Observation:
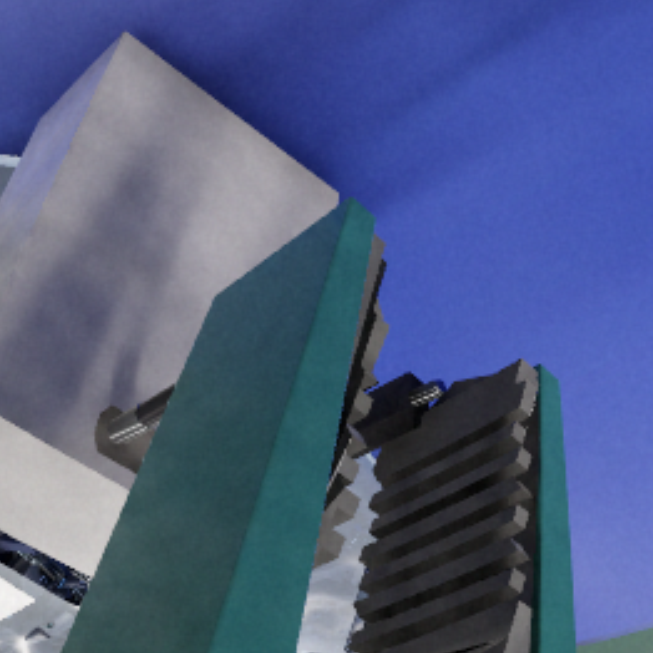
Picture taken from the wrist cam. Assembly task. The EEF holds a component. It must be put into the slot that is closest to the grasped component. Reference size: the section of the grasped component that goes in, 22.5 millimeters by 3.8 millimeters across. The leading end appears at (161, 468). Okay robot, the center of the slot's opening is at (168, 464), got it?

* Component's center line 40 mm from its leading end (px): (339, 373)
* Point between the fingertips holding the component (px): (388, 346)
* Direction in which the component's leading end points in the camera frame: [-0.68, 0.51, 0.53]
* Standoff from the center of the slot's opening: 0.003 m
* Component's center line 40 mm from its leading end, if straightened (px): (337, 373)
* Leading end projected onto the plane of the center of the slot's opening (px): (151, 473)
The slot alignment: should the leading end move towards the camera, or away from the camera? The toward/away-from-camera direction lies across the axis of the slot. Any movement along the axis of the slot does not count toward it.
Away
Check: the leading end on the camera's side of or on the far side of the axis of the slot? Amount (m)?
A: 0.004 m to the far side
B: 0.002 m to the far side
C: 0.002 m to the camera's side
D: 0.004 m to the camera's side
D
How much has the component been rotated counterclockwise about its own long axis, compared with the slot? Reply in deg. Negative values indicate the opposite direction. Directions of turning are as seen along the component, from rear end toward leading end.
-6
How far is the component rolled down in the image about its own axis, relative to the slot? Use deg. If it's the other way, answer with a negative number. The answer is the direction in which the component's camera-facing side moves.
-6
